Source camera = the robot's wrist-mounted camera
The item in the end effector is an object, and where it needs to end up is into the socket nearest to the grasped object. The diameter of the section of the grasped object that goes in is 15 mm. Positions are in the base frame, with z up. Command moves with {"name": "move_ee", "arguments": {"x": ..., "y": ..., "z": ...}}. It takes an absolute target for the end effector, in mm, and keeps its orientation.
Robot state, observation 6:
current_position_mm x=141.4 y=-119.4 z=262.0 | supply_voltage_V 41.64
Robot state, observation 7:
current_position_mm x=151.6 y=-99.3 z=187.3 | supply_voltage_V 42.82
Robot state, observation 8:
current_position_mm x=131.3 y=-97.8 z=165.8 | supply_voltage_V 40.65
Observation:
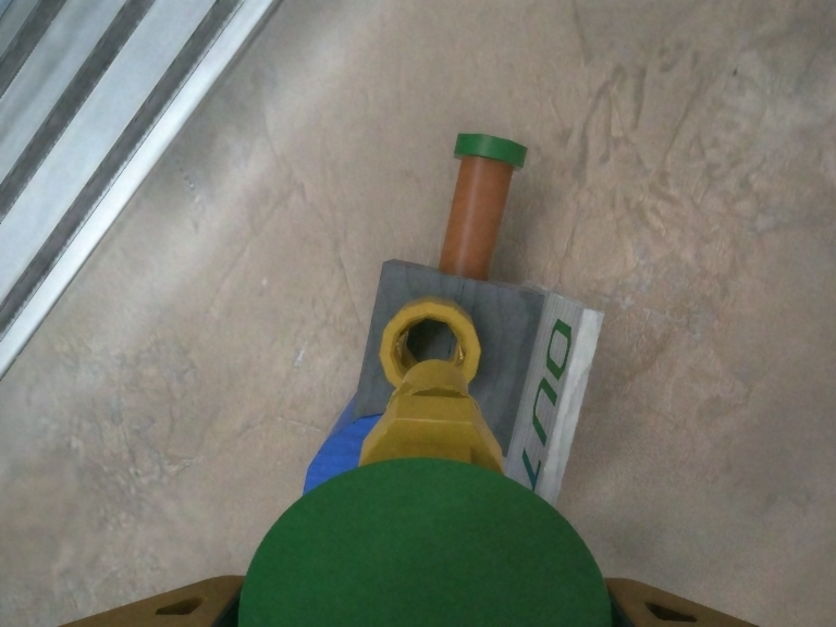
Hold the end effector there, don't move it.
{"name": "move_ee", "arguments": {"x": 131.3, "y": -97.8, "z": 165.8}}

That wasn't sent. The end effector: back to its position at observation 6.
{"name": "move_ee", "arguments": {"x": 141.4, "y": -119.4, "z": 262.0}}

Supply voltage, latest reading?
40.65 V
